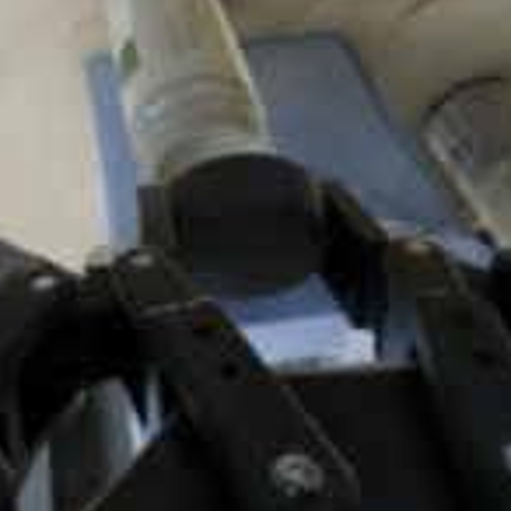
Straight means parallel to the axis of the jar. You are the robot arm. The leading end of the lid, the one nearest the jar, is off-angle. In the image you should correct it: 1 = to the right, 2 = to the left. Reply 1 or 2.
2
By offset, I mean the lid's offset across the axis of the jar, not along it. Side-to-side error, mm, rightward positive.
4.5 mm
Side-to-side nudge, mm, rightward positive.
-4.5 mm
